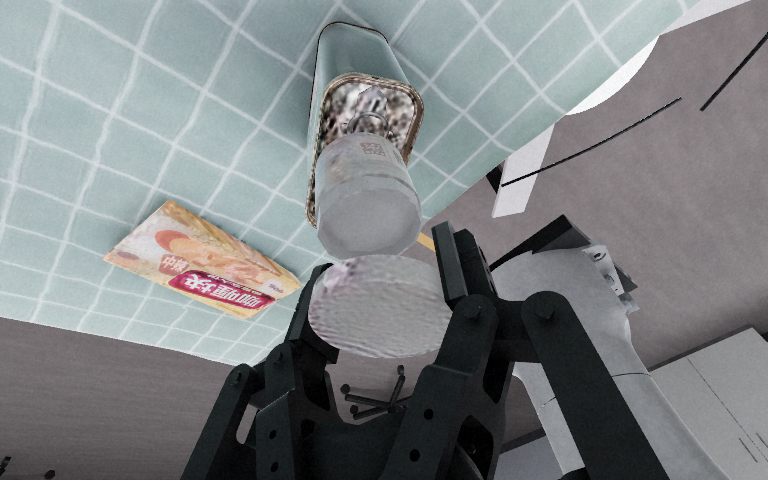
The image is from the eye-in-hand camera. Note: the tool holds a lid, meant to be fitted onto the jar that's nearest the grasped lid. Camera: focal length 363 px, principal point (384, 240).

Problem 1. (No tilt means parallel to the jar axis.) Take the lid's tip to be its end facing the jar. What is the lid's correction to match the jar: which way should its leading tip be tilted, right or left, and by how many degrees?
Left, 12 degrees

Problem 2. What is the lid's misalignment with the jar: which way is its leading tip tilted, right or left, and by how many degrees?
Right, 12 degrees
